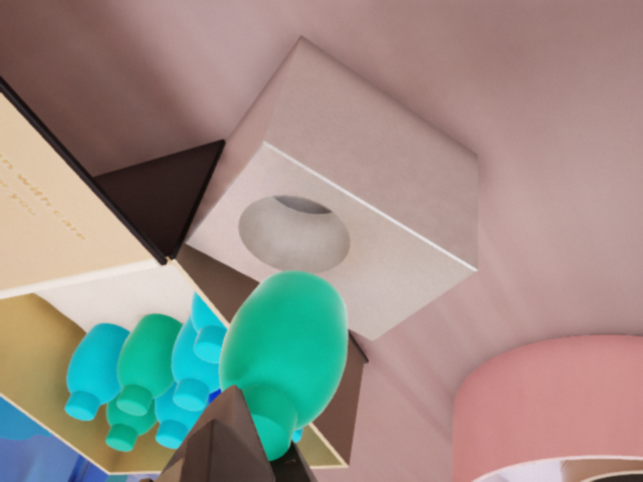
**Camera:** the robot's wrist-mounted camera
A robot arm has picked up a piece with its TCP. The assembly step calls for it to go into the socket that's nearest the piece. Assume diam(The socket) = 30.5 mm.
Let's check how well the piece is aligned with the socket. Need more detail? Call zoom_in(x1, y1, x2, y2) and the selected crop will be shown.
zoom_in(60, 82, 460, 482)
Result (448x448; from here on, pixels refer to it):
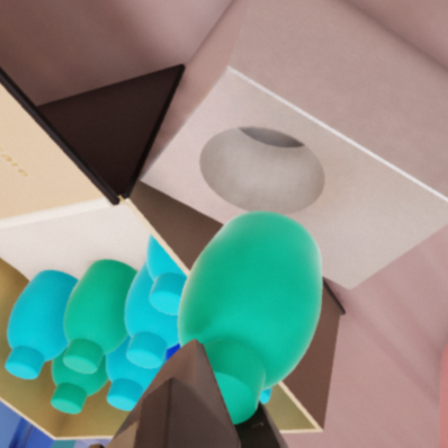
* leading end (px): [268, 252]
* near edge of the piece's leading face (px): [281, 210]
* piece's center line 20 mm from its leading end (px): [247, 315]
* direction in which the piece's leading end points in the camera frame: [0.18, -0.51, 0.84]
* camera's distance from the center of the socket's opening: 17.1 cm
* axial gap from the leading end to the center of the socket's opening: 23.4 mm
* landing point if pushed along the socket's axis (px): [287, 174]
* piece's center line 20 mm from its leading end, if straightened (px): [250, 333]
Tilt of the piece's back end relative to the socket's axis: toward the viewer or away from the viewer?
toward
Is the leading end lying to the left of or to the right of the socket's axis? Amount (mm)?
5.9 mm right
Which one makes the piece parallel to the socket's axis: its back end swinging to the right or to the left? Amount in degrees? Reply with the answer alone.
4 degrees right
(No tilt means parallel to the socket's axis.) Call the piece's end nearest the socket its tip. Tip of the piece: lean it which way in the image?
Left
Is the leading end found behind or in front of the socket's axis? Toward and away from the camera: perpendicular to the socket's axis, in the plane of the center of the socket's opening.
in front
